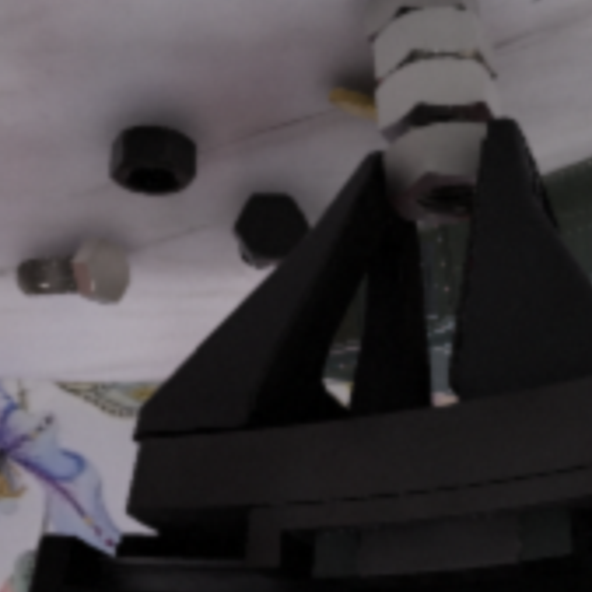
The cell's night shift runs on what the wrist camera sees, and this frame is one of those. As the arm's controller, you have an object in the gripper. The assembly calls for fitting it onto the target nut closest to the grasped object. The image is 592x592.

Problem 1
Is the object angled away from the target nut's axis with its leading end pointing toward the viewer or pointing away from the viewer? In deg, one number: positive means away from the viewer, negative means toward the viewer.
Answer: 1
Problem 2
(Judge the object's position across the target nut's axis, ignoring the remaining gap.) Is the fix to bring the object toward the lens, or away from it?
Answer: Away from the lens, 2.9 mm.
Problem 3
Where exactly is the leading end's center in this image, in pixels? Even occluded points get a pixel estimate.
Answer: [445, 148]
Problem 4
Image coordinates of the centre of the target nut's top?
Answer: [443, 134]
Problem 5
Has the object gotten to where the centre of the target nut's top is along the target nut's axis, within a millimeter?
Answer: No
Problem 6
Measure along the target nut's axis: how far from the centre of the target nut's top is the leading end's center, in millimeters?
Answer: 4.5 mm
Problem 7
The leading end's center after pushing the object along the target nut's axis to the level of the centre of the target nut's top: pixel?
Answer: [442, 128]
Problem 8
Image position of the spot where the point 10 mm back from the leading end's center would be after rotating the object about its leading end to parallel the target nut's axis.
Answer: [451, 193]
